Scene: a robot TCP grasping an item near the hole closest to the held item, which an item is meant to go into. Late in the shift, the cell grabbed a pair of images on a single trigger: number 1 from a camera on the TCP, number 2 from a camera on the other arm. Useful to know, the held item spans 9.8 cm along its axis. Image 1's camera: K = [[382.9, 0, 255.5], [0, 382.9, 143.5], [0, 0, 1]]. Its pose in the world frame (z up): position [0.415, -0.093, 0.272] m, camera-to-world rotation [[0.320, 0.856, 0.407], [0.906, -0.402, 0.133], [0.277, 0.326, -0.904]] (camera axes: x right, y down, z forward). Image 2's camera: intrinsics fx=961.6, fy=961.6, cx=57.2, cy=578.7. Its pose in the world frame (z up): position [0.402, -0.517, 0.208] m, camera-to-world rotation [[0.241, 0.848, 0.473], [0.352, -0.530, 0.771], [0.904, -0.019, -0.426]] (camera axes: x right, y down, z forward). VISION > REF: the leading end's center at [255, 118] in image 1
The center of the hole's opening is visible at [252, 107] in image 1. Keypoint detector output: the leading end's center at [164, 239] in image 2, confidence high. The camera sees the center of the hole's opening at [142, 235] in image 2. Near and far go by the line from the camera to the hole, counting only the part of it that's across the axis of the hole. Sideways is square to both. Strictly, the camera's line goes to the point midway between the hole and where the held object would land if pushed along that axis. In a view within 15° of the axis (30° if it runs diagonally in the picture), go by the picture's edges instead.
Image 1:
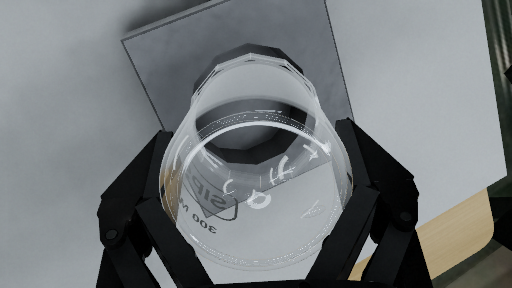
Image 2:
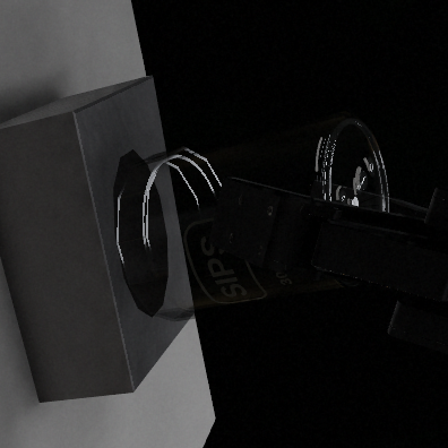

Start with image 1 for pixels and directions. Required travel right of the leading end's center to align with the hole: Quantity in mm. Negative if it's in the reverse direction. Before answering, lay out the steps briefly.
Leading end at [255, 118], hole at [252, 107]
Gap along the axis ≈ 10.8 mm
Pushed straight in, it lands at [250, 113]
Its miss has a component of 1.7 px left
Scale that way ≈ 1.56 px/mm
Offset = 1.7 / 1.56 = 1.1 mm
Answer: 1.1
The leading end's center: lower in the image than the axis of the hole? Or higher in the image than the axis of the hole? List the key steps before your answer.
Leading end at [255, 118], hole at [252, 107]
Gap along the axis ≈ 10.8 mm
Pushed straight in, it lands at [250, 113]
Its miss has a component of 6.2 px toward the bottom of the picture
Scale that way ≈ 1.56 px/mm
Offset = 6.2 / 1.56 = 4.0 mm
Answer: lower
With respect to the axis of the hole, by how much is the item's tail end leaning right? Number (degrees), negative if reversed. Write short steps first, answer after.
Leading end at [255, 118]
50 mm back along its center line: [255, 148]
If it were straight, that would be at [284, 146]
The difference has a component of 27.6 px left
At about 2.01 px/mm, that's 27.6 / 2.01 = 13.7 mm
Its tail end leans asin(13.7 / 50) = 16° that way, so its leading end points right
Answer: -16
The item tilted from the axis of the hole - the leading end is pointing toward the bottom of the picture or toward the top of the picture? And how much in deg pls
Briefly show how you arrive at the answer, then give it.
Leading end at [255, 118]
50 mm back along its center line: [255, 148]
If it were straight, that would be at [284, 146]
The difference has a component of 0.9 px toward the bottom of the picture
At about 1.97 px/mm, that's 0.9 / 1.97 = 0.5 mm
Its tail end leans asin(0.5 / 50) = 1° that way, so its leading end points toward the top of the picture
Answer: 1 degree up
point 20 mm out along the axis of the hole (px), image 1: [261, 115]
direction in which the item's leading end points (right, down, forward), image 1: [0.00, -0.35, 0.94]
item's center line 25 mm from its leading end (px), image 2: [208, 230]
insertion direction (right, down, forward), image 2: [-0.90, 0.02, 0.43]
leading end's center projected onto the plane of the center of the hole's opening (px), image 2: [142, 243]
